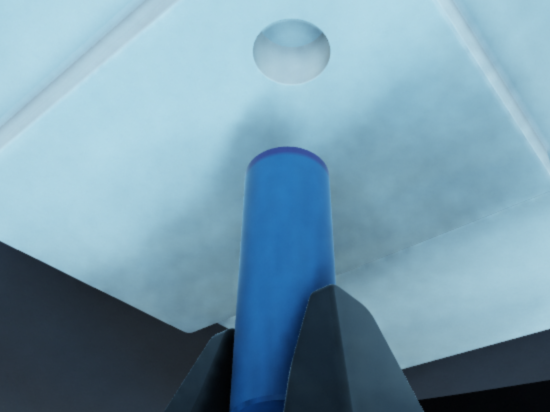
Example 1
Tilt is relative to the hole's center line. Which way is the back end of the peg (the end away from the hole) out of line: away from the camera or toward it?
Toward it
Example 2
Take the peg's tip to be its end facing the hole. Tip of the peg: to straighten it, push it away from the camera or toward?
Toward
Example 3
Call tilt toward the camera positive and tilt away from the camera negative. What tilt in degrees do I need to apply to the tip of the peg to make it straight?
+5°
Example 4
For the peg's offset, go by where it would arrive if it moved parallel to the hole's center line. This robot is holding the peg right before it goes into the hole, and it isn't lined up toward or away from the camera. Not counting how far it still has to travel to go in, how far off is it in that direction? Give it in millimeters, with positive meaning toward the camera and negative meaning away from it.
-2.0 mm
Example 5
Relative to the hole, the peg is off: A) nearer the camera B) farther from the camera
B
